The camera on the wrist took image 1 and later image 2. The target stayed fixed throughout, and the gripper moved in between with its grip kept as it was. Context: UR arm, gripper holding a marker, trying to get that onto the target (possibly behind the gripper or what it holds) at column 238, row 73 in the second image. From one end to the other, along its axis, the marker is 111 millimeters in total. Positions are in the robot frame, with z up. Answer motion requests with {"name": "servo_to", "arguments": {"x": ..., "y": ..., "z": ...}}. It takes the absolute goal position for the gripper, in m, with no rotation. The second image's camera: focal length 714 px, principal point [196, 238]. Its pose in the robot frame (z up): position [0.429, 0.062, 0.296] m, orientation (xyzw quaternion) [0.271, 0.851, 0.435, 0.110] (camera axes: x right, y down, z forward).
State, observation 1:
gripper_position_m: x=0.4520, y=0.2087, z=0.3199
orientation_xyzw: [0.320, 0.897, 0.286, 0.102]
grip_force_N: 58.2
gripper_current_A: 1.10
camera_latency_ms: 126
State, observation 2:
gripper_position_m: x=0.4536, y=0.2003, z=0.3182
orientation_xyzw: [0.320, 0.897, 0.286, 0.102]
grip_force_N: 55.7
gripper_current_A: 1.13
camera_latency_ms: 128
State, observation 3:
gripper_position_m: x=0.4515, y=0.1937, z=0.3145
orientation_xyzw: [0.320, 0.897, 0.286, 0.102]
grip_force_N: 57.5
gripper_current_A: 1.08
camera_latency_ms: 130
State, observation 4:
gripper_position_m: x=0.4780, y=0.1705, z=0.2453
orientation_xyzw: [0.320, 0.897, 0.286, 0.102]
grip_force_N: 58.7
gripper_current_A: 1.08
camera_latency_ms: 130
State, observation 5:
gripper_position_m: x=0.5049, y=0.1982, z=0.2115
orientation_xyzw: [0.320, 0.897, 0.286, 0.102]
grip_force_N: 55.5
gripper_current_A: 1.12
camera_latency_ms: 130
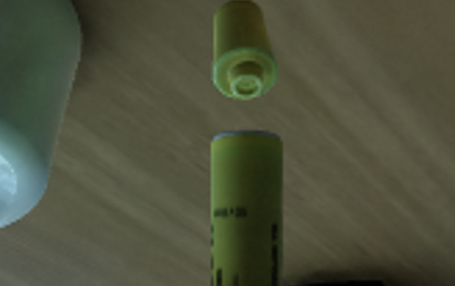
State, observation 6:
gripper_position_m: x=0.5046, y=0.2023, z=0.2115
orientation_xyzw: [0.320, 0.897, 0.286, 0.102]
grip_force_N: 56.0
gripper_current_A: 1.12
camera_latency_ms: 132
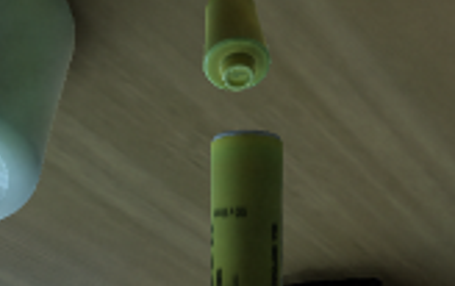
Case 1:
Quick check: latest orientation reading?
[0.320, 0.897, 0.286, 0.102]
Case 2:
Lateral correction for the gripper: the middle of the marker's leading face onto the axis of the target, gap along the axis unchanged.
{"name": "servo_to", "arguments": {"x": 0.5044, "y": 0.2019, "z": 0.2115}}
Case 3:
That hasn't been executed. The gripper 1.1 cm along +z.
{"name": "servo_to", "arguments": {"x": 0.5046, "y": 0.2023, "z": 0.2225}}
